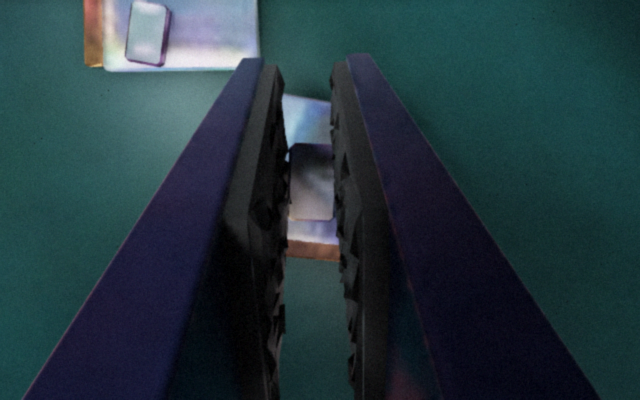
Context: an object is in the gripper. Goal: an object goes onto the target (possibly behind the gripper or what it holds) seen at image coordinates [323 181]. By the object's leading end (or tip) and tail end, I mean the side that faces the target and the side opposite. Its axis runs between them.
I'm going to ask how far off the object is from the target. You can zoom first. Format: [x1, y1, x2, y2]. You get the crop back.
[170, 0, 510, 340]
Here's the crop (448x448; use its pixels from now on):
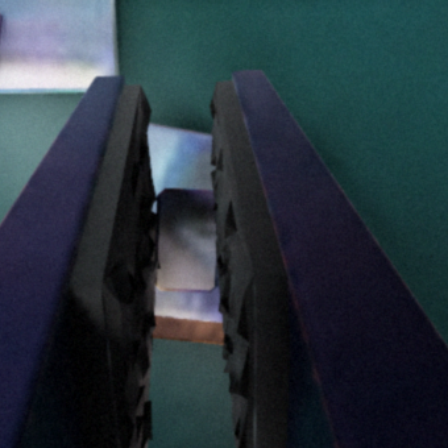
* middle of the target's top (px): (201, 239)
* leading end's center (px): (187, 239)
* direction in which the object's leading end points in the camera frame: [-0.01, -0.14, 0.99]
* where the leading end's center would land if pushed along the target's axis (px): (189, 222)

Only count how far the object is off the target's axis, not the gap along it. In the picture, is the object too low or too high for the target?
It's too high in the picture.

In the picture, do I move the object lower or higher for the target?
Move it lower in the picture.

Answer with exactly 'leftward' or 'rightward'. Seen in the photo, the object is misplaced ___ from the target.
leftward

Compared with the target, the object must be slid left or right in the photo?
Right

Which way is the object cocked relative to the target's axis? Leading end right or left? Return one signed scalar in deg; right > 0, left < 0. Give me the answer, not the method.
-0.5
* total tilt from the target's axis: 0.9°
